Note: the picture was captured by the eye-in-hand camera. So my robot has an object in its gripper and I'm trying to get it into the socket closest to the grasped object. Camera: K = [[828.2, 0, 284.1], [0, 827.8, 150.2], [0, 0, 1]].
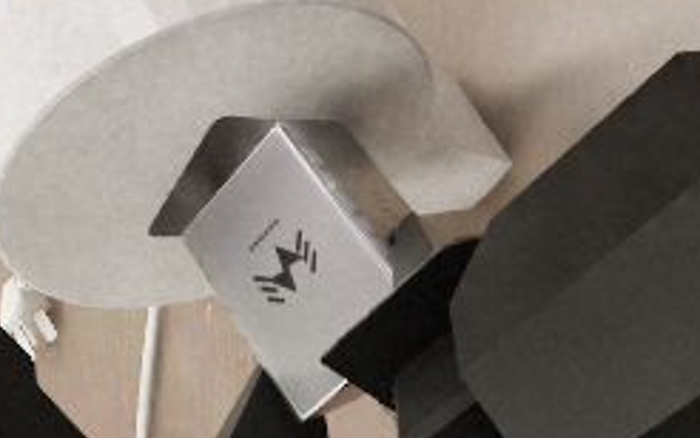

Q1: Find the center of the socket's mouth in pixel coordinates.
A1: (229, 181)

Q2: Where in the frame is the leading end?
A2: (261, 179)

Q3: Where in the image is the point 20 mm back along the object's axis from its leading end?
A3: (307, 244)

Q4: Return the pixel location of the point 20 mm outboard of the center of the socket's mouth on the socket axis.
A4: (258, 247)

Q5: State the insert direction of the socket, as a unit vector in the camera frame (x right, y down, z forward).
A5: [-0.37, -0.74, 0.56]

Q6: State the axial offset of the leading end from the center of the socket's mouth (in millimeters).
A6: 4.9 mm

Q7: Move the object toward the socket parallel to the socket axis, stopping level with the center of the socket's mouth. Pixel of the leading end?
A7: (253, 163)

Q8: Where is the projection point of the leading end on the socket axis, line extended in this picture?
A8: (236, 196)

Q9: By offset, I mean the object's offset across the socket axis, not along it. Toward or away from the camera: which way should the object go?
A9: Away from the camera

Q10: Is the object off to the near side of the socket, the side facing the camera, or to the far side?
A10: near

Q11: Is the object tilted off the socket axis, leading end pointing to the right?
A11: no

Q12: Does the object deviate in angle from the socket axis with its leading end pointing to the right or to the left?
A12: left

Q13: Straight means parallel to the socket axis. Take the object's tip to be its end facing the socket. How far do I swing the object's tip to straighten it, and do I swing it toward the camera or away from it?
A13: 10°, away from the camera

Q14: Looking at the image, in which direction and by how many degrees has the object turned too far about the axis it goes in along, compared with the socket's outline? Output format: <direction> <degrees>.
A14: clockwise 12
